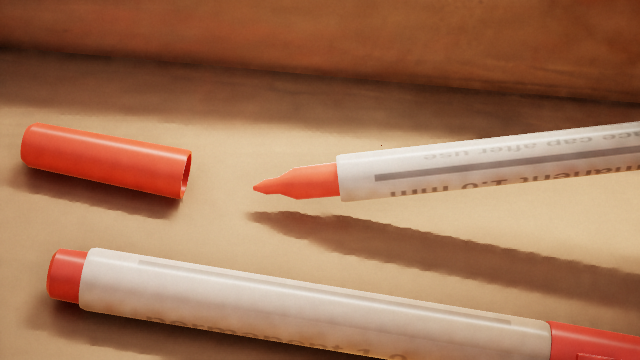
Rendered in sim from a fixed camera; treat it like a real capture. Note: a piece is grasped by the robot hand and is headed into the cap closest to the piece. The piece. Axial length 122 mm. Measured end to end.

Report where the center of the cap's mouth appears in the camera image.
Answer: (186, 174)

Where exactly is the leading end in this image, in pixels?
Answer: (253, 188)

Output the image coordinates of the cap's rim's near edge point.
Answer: (183, 174)

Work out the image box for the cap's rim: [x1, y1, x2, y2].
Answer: [180, 153, 191, 195]

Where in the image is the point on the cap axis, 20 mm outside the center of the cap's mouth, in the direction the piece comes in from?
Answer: (270, 191)

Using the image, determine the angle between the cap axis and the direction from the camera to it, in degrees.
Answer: 82.3 degrees

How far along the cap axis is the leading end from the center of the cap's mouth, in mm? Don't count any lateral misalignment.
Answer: 16.0 mm

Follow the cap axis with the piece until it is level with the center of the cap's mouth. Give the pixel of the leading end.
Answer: (186, 175)

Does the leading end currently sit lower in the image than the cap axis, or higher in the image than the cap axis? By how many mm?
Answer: lower, 0.1 mm

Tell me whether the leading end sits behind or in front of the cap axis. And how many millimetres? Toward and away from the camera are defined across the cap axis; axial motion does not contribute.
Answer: behind, 0.4 mm
